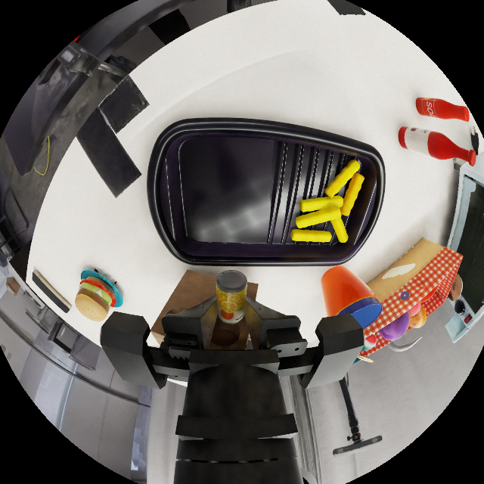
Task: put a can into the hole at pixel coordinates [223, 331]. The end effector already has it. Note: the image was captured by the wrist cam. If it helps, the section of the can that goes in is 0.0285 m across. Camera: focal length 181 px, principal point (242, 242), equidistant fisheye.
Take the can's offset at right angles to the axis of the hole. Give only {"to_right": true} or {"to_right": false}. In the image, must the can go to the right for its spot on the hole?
{"to_right": false}

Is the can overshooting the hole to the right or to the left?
right

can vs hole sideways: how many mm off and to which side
7 mm, right

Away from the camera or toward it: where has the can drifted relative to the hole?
Away from it

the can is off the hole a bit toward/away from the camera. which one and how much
away, 19 mm

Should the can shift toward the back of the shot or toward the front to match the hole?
Toward the front

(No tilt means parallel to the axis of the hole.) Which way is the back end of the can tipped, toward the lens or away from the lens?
Away from the lens
